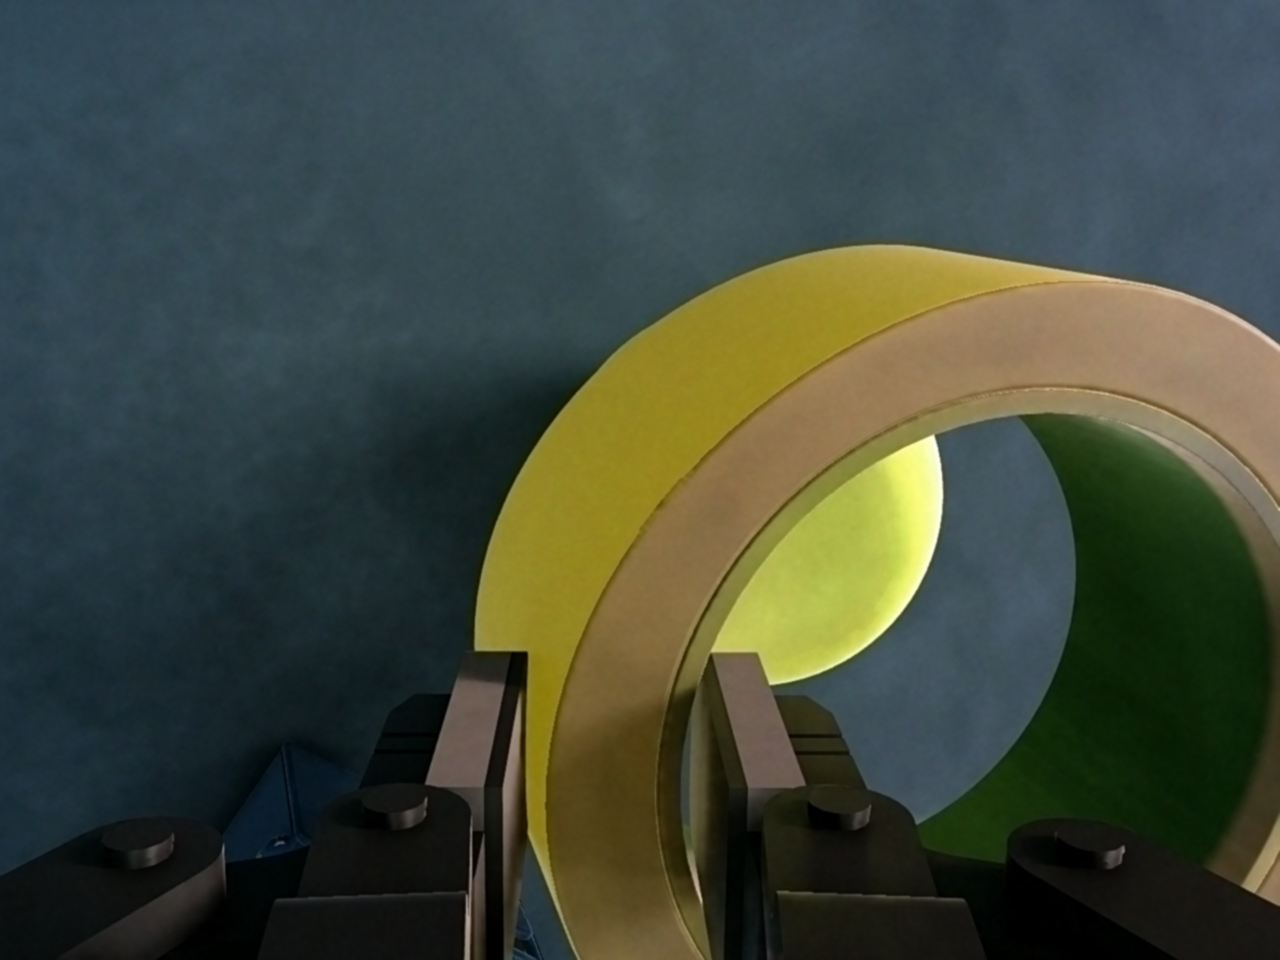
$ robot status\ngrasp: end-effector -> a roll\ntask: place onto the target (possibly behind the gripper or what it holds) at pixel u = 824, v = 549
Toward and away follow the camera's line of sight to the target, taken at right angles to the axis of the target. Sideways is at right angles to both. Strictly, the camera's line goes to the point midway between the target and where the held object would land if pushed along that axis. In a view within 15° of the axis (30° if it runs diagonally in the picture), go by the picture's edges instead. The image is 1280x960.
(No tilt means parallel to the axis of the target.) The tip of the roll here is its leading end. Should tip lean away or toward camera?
toward
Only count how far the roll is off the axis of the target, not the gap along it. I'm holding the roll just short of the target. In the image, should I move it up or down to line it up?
up
